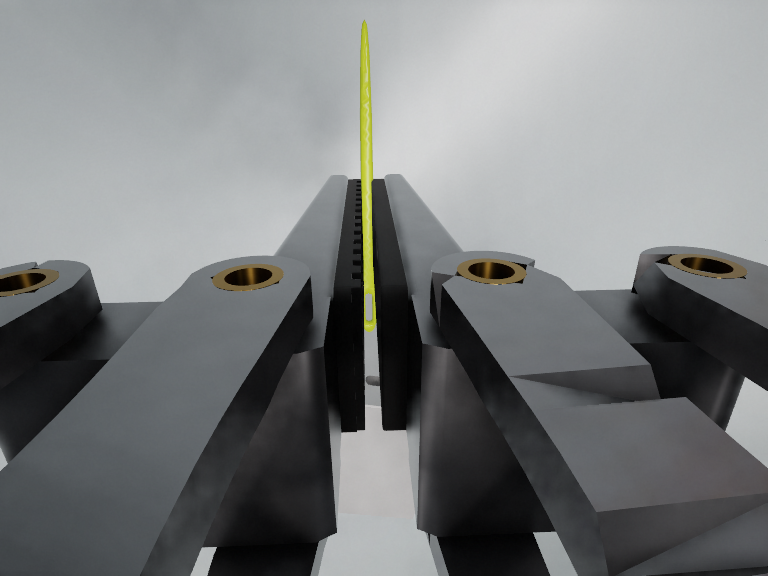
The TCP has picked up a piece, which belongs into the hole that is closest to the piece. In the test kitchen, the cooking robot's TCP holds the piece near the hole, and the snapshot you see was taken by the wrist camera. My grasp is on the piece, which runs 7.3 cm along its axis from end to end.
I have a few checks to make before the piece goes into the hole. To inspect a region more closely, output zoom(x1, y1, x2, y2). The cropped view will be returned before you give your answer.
zoom(290, 190, 520, 420)
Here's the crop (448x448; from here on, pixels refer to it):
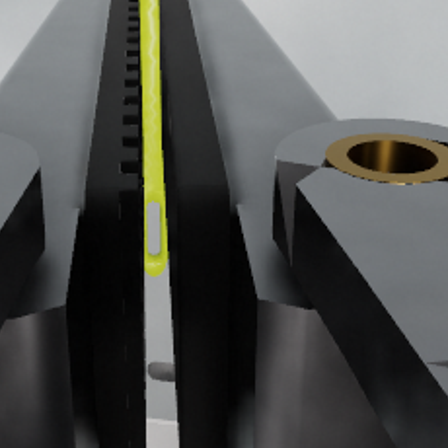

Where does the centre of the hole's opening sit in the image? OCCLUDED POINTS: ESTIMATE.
(166, 371)

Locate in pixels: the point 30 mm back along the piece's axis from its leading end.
(151, 70)

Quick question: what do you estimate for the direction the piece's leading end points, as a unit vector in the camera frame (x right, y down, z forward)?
[0.00, 0.88, 0.47]

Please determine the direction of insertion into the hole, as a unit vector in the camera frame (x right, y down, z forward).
[-0.19, 0.86, 0.46]

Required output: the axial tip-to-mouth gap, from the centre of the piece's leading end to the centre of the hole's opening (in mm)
19.0 mm

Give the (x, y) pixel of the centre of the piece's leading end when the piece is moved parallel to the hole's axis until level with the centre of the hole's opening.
(131, 380)

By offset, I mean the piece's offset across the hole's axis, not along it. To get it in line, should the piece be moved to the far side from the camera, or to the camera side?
To the far side from the camera, 3.8 mm.

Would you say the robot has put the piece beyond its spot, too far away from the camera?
No

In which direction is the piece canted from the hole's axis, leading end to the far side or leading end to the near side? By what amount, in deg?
far side, 1.3 degrees

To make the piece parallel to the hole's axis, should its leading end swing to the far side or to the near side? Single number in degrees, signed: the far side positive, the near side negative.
-1.3

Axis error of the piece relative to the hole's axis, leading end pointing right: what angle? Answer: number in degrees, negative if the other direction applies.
11.0

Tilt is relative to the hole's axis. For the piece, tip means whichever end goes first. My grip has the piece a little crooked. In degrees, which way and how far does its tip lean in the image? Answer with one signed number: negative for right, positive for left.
-11.0°
